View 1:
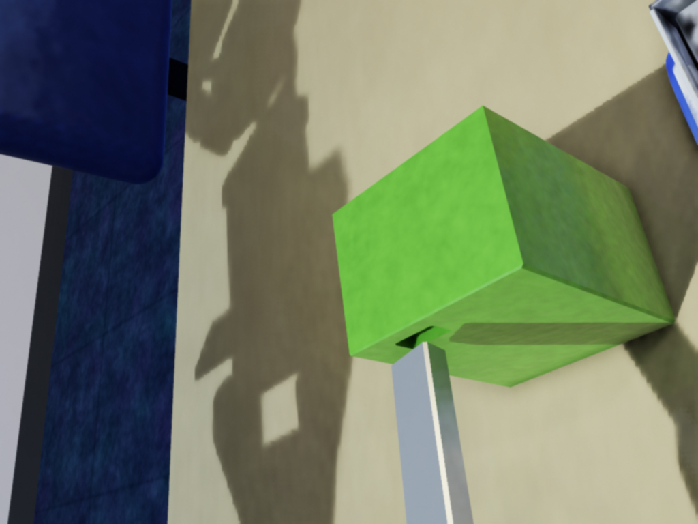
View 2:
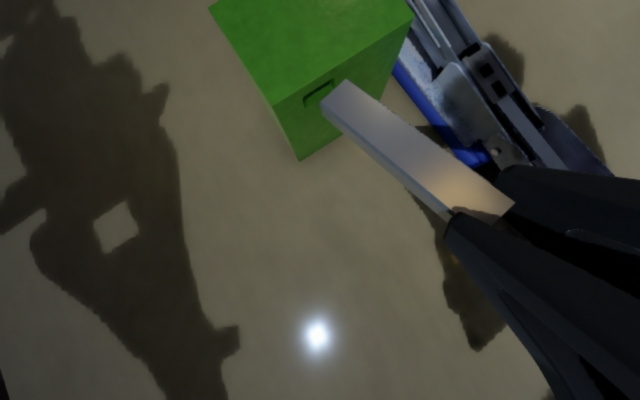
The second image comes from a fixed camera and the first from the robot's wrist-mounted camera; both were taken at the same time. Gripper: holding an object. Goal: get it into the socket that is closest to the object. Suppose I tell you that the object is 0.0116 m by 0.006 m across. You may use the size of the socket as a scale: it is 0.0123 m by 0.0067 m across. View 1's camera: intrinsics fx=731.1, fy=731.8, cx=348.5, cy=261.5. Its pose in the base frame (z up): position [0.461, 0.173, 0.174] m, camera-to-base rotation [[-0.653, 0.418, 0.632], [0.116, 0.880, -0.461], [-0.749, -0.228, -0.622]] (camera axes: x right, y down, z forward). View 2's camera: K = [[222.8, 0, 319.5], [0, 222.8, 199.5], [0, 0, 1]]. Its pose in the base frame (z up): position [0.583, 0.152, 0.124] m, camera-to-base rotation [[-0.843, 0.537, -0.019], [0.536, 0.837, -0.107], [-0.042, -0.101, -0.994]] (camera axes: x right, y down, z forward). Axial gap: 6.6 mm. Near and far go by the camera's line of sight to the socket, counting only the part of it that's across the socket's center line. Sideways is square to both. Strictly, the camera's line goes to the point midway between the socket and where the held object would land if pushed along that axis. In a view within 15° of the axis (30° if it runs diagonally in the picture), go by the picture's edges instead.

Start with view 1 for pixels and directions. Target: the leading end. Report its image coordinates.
(416, 358)

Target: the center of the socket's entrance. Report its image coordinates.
(422, 337)

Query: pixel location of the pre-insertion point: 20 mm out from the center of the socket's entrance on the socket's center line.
(437, 423)

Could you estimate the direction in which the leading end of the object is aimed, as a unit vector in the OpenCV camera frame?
[-0.04, -0.71, 0.70]

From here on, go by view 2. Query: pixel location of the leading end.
(334, 97)

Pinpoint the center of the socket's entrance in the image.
(319, 93)

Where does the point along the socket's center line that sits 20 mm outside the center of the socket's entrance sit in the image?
(352, 141)

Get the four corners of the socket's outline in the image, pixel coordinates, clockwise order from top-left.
(302, 97), (334, 76), (334, 89), (304, 108)

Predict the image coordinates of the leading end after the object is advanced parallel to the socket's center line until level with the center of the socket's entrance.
(323, 80)

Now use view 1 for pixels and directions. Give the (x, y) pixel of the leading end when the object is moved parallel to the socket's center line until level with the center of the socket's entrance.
(412, 330)

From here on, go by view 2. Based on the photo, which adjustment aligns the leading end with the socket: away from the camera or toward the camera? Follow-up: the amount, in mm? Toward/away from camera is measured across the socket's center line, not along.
4.4 mm away

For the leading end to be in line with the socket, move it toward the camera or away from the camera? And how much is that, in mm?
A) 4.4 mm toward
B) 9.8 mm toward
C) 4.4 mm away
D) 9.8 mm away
C

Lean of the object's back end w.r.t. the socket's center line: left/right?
Right

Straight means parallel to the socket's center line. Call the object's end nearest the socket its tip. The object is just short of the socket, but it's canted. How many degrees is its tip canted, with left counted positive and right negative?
+14°

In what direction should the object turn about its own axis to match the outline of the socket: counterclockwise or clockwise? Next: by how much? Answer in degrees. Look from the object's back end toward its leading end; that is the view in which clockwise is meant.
1 deg clockwise

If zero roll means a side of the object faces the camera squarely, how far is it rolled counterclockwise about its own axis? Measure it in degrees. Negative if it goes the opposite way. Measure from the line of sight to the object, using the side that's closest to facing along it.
-25

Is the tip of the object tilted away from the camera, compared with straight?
Yes

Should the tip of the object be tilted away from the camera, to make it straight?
No

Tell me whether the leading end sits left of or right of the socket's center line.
Right

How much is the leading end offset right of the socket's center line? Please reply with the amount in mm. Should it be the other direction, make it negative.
3.2

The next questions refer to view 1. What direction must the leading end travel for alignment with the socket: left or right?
Right
